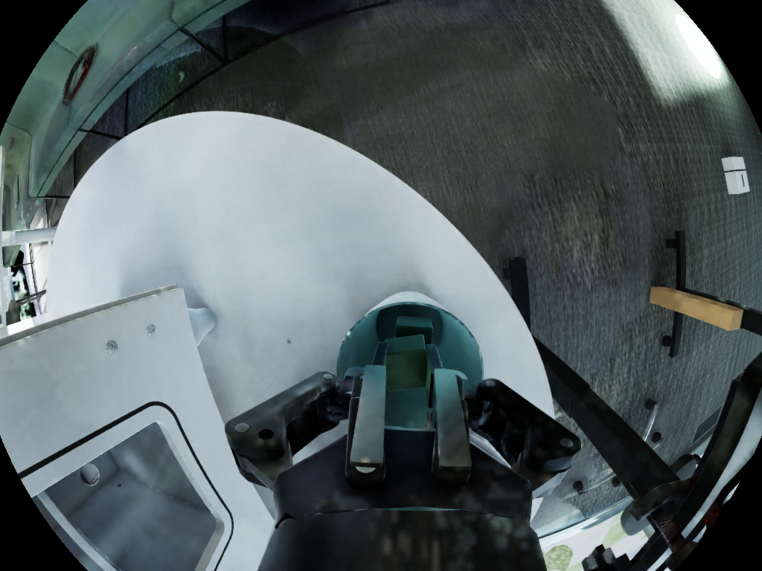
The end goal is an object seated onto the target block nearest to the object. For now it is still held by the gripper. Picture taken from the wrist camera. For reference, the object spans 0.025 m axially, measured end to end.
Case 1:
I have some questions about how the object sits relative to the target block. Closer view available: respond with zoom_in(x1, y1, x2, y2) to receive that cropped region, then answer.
zoom_in(360, 310, 460, 410)
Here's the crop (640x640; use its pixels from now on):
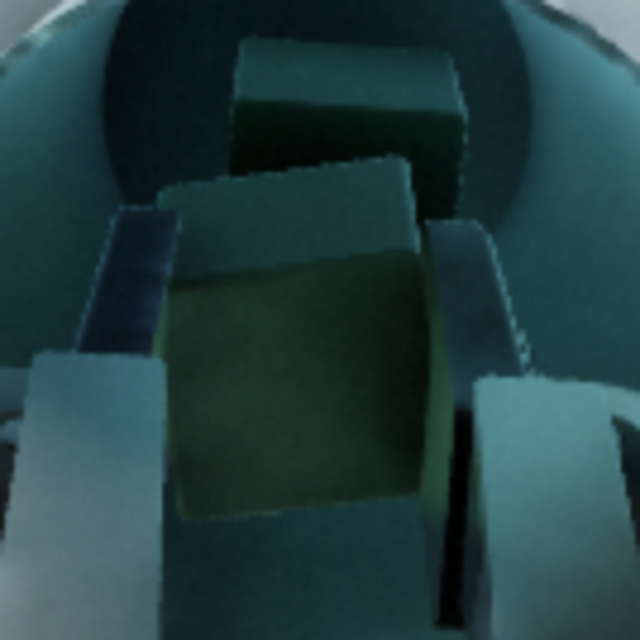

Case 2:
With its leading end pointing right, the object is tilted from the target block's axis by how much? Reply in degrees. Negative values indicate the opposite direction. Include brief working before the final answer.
Leading end at x=298, y=281
20 mm back along its center line: x=297, y=369
If it were straight, that would be at x=297, y=366
The difference has a component of 0.5 px left
At about 10.78 px/mm, that's 0.5 / 10.78 = 0.0 mm
Its rear end leans asin(0.0 / 20) = 0° that way
Final answer: 0

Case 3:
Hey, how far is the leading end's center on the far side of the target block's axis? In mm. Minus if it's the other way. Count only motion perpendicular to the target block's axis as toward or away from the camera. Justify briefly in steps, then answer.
Leading end at x=298, y=281, target block at x=340, y=218
Gap along the axis ≈ 10.9 mm
Pushed straight on, it lands at x=299, y=241
Its miss has a component of 21.4 px farther from the camera
Scale that way ≈ 8.49 px/mm
Offset = 21.4 / 8.49 = 2.5 mm
Final answer: 2.5

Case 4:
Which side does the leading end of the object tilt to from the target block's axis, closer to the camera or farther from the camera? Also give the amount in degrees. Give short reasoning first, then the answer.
If it were straight, the object would be seen about 24° from end-on
It's seen about 24° from end-on
Its rear end leans 24 - 24 = 0°
Final answer: 0°

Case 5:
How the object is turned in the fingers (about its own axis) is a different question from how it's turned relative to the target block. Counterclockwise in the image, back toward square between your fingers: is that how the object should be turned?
No

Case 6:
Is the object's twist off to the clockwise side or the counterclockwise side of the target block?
counterclockwise

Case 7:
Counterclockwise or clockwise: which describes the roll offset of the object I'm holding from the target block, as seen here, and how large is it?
Counterclockwise, 13°.
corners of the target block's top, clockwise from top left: x=231, y=98, x=470, y=115, x=444, y=332, x=214, y=316
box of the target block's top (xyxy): [214, 98, 470, 332]
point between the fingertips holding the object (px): x=297, y=322
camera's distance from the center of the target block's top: 19.8 cm
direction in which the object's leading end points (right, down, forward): [0.09, -0.18, 0.98]
